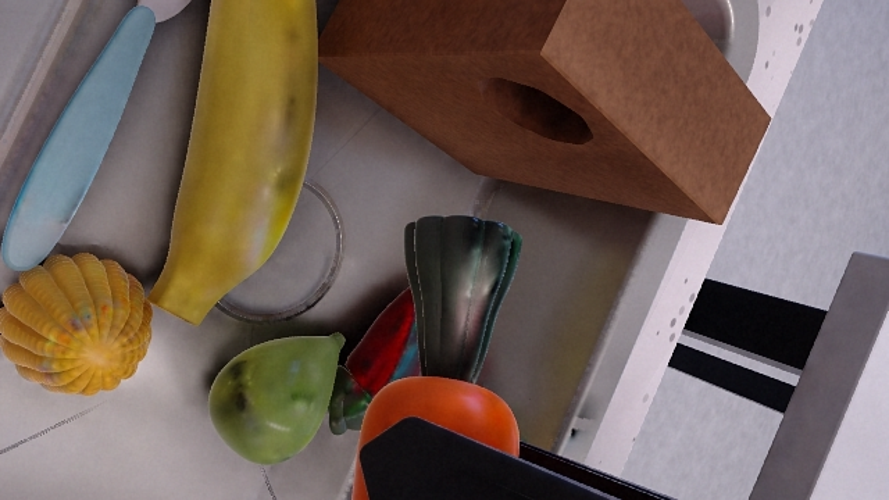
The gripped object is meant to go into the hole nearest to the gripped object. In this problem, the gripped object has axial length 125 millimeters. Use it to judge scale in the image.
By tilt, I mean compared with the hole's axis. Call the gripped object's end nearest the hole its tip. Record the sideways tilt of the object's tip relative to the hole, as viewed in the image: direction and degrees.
Left, 17.7°
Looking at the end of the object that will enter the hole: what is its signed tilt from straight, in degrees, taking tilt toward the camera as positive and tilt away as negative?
-11.8°
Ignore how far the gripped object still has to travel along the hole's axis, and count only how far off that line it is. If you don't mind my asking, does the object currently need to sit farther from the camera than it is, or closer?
farther
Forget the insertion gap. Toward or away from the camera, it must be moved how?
Away from the camera
